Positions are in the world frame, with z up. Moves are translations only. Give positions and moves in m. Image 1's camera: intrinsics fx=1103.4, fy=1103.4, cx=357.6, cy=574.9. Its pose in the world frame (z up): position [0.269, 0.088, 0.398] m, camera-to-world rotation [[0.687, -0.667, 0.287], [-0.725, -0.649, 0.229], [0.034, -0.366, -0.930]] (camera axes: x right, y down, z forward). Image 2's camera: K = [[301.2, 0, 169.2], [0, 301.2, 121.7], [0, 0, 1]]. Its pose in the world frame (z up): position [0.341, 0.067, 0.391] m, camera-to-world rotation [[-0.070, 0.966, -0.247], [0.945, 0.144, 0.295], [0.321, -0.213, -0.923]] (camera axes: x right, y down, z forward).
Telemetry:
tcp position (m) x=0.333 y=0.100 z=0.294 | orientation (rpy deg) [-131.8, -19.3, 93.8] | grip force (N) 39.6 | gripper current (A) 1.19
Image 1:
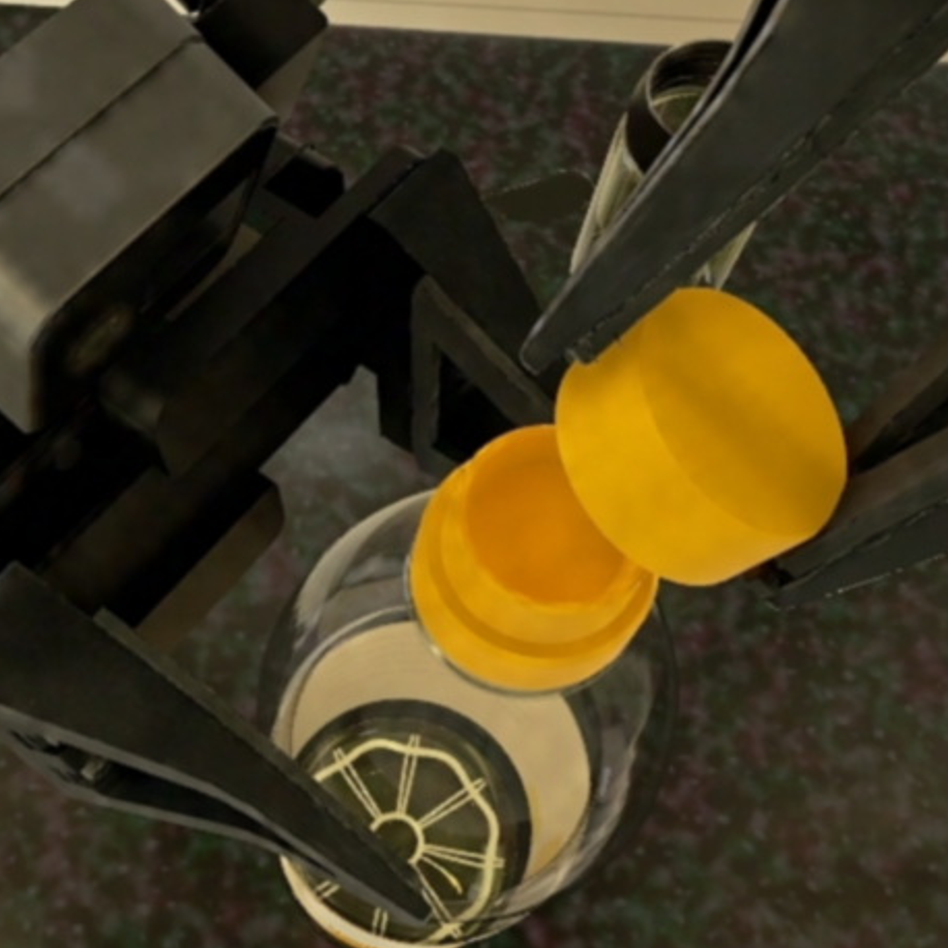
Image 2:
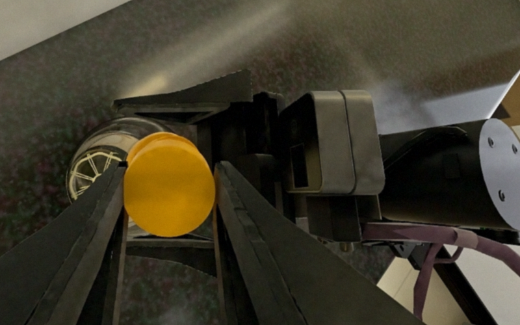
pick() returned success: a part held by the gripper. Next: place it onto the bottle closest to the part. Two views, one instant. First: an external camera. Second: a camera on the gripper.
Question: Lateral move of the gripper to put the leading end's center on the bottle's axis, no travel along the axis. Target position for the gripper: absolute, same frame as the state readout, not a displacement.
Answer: x=0.326 y=0.106 z=0.294

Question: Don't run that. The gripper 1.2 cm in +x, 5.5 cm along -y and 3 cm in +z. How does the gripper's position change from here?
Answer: x=0.012 y=-0.055 z=0.030
